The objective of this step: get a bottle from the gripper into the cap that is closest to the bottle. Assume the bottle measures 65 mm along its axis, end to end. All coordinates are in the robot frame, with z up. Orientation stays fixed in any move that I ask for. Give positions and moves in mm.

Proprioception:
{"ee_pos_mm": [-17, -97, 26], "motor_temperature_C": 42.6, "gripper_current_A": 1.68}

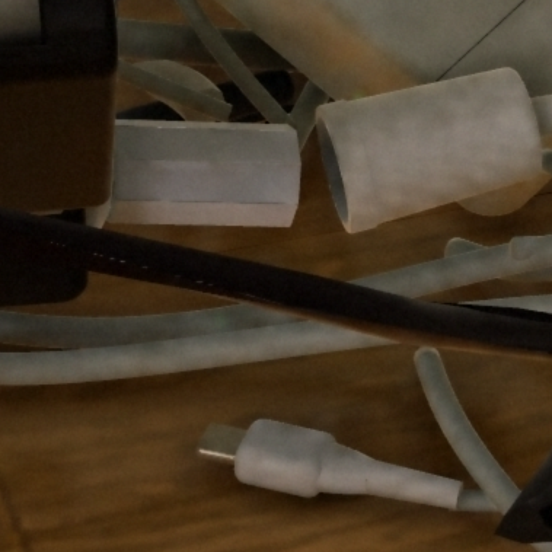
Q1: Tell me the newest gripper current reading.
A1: 1.68 A
